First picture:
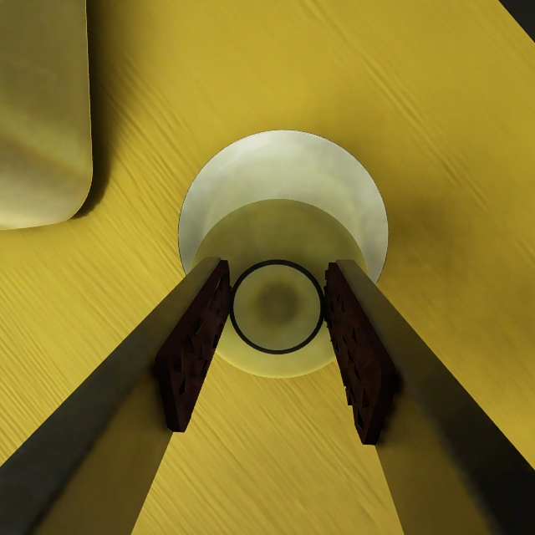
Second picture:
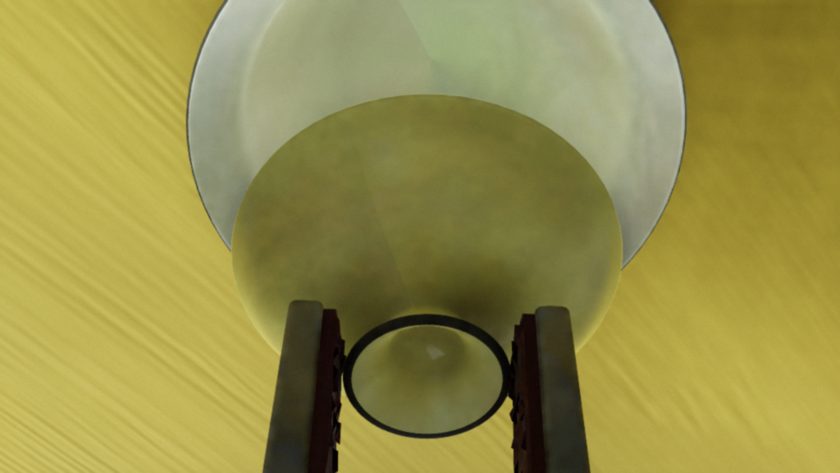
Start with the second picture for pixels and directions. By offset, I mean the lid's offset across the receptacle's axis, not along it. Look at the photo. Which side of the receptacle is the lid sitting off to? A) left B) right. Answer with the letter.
A

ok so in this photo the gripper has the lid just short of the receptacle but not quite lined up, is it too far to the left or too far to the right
too far to the left

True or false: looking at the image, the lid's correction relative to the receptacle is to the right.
True

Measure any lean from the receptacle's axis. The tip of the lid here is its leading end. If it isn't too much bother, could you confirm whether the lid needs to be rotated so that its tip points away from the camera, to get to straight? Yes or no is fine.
Yes

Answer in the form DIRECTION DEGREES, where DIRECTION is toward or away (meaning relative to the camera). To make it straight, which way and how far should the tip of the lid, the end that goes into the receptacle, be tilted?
away 4

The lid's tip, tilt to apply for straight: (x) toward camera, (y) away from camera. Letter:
y

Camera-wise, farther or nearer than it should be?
Farther
